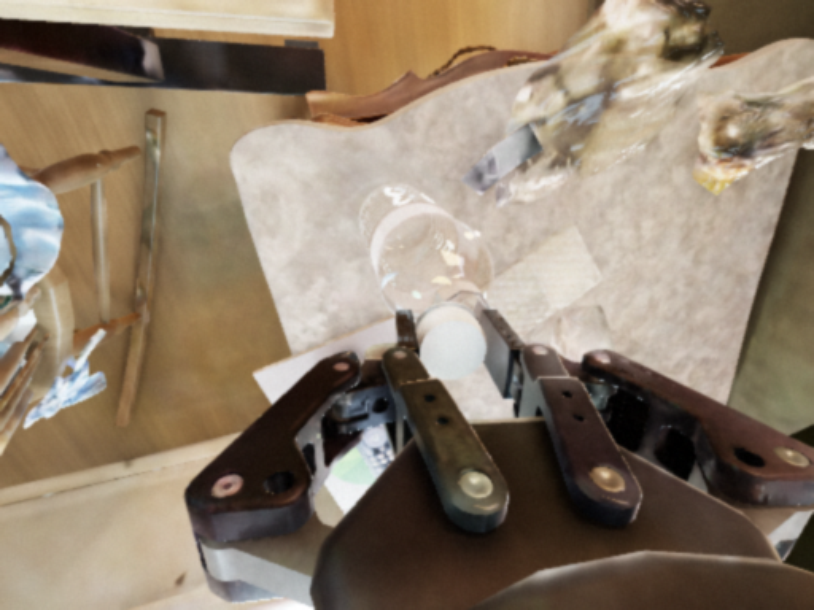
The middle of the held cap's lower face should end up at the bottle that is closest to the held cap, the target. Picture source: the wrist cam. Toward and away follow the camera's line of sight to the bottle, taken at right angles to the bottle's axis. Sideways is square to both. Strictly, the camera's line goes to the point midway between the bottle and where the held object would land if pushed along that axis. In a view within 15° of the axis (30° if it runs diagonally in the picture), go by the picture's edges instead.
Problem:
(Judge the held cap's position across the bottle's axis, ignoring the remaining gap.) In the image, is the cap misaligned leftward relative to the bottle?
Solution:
Yes
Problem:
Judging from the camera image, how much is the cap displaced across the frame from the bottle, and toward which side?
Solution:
11 mm toward the left
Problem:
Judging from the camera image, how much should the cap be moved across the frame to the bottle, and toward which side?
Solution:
11 mm toward the right
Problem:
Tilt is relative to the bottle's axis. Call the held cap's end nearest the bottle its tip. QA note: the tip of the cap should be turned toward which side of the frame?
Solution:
Left
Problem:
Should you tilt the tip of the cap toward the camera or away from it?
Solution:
toward
